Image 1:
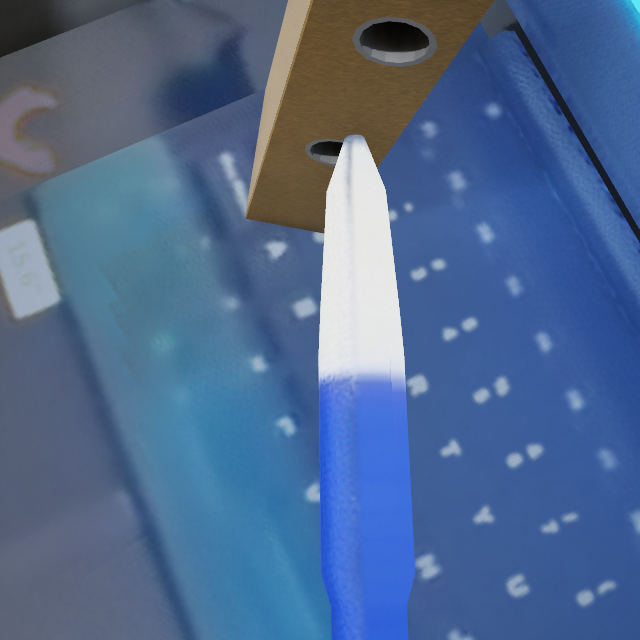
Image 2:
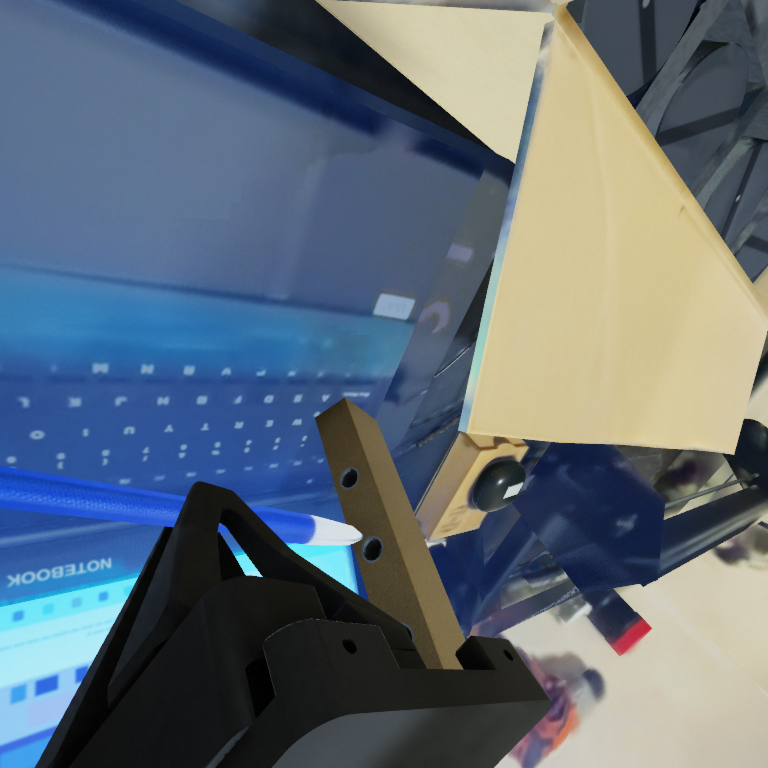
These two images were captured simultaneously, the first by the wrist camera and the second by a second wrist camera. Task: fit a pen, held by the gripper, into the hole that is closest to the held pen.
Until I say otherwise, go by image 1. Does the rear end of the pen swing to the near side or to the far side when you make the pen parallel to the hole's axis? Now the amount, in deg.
1° to the far side
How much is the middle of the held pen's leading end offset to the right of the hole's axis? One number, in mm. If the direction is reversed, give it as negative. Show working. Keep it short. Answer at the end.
Leading end at [354, 139], hole at [394, 43]
Gap along the axis ≈ 16.0 mm
Pushed straight in, it lands at [367, 41]
Its miss has a component of 27.1 px left
Scale that way ≈ 6.69 px/mm
Offset = 27.1 / 6.69 = 4.1 mm
Answer: -4.1
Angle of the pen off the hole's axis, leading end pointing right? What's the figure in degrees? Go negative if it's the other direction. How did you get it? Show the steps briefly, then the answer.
Leading end at [354, 139]
50 mm back along its center line: [365, 492]
If it were straight, that would be at [309, 488]
The difference has a component of 56.1 px right
At about 7.66 px/mm, that's 56.1 / 7.66 = 7.3 mm
Its rear end leans asin(7.3 / 50) = 8° that way, so its leading end points left
Answer: -8
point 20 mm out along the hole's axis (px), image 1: [379, 166]
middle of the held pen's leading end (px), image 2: [360, 536]
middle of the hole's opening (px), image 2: [372, 549]
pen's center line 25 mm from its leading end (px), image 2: [322, 531]
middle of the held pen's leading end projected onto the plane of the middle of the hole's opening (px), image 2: [377, 543]
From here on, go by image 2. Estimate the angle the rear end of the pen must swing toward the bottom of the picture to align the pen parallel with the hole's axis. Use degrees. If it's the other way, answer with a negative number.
-7
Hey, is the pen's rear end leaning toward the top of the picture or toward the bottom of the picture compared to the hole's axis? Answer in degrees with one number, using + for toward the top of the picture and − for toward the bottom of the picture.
-7
